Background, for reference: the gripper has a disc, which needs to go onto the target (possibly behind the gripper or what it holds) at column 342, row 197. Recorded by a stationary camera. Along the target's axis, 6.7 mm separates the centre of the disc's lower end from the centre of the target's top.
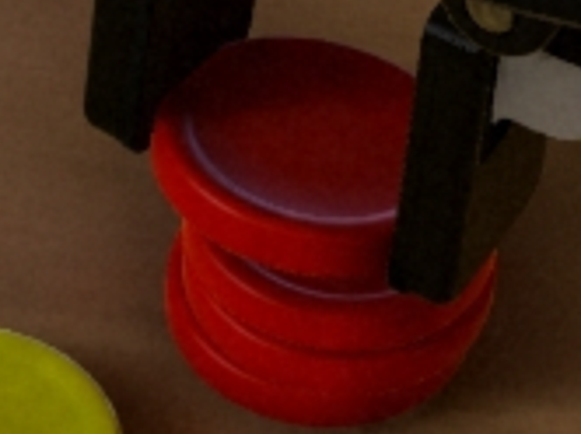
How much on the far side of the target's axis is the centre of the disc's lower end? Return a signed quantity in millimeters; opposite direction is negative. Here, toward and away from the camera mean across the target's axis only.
-3.8
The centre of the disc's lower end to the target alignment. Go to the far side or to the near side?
far side
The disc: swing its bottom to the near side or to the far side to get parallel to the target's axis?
far side
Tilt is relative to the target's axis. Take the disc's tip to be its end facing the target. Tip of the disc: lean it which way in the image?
Right
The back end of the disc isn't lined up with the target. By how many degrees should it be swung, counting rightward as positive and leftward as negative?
-5.3°
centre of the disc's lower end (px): [306, 176]
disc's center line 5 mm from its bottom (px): [315, 137]
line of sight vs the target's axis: 42.0°
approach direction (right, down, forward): [-0.01, 0.71, 0.70]
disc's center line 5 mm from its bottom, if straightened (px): [310, 142]
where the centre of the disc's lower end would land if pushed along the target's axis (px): [302, 221]
